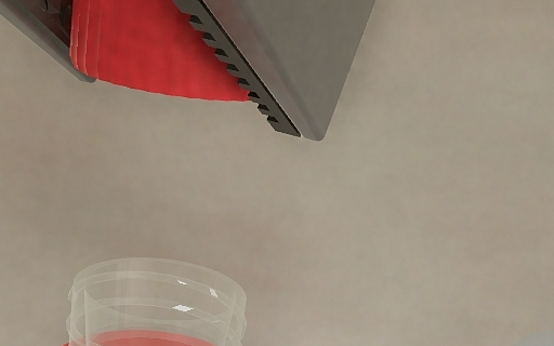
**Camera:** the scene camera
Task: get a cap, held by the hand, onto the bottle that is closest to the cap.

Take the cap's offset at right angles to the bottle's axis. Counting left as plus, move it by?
-0.7 mm
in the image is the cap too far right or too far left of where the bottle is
too far left
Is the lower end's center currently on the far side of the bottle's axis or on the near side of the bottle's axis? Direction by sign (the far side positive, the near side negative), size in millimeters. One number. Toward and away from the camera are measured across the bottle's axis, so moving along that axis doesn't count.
6.2
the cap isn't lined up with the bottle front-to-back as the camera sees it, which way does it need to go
forward, toward the camera
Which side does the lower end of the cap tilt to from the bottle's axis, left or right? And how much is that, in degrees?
0 deg
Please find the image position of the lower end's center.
(179, 76)
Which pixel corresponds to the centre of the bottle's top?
(161, 288)
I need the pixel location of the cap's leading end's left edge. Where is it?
(69, 61)
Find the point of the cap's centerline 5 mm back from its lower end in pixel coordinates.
(182, 41)
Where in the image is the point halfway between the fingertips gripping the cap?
(221, 38)
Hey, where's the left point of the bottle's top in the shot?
(73, 280)
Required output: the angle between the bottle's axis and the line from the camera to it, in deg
67
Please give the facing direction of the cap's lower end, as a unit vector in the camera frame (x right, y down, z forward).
[-0.16, 0.93, 0.34]
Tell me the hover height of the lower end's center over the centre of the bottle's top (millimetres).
30.3
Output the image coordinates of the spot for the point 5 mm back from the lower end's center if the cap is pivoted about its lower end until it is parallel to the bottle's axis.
(182, 41)
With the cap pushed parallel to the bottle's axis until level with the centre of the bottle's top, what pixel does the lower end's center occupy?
(158, 272)
